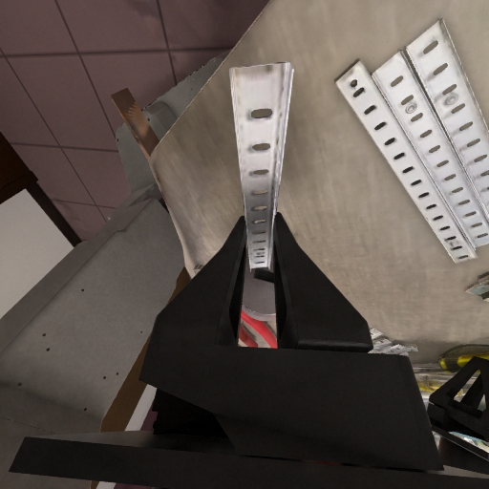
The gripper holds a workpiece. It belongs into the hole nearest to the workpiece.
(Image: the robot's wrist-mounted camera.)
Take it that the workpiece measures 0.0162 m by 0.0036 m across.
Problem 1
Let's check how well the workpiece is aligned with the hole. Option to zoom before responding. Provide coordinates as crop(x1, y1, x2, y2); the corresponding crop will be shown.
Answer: crop(200, 220, 300, 320)
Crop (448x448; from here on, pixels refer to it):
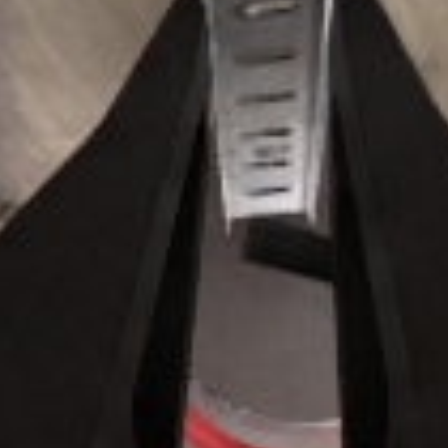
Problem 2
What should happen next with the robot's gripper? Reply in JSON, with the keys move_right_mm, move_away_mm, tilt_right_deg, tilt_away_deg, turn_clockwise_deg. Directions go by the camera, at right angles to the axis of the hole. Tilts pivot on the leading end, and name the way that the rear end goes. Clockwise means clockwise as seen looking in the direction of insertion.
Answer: {"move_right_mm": 7.4, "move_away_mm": -0.9, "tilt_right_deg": 1, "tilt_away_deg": -2, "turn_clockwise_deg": 21}
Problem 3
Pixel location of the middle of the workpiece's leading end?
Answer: (269, 221)
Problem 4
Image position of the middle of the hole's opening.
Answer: (303, 253)
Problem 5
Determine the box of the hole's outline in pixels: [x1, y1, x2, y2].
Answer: [247, 220, 360, 287]
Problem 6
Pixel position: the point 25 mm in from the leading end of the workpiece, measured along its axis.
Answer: (269, 172)
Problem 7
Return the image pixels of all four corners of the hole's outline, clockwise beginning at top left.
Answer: (258, 220), (360, 246), (350, 287), (247, 259)
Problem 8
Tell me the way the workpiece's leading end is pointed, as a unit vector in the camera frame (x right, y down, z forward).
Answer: [0.06, 0.42, 0.91]
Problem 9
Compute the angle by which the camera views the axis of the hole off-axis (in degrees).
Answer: 15
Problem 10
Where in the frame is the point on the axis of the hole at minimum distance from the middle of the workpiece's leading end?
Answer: (307, 231)
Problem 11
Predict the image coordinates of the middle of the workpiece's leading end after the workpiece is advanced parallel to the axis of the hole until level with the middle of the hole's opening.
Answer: (267, 243)
